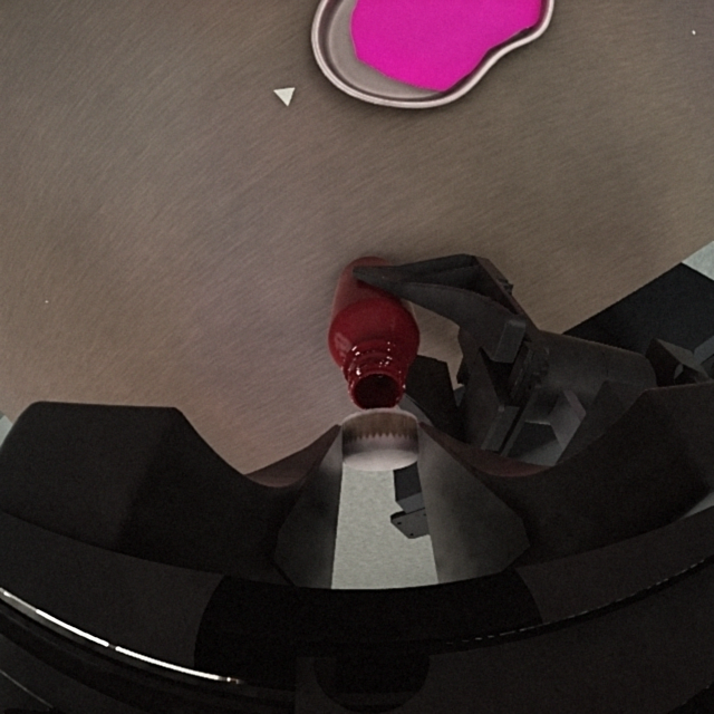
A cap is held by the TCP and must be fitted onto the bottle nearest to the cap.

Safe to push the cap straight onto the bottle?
No. Tilt the cap's rear end 24° to the near side, pivoting on its leading end. Move the cap 5 mm to the far side. Then slide it straight on.
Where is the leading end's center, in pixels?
(379, 424)
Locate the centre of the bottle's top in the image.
(377, 392)
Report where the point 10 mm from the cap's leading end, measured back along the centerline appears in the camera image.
(380, 448)
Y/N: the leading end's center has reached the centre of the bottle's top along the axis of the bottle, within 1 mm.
no
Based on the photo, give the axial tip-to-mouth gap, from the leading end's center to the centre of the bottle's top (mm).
27
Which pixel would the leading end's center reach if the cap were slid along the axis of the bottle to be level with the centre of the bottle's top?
(376, 383)
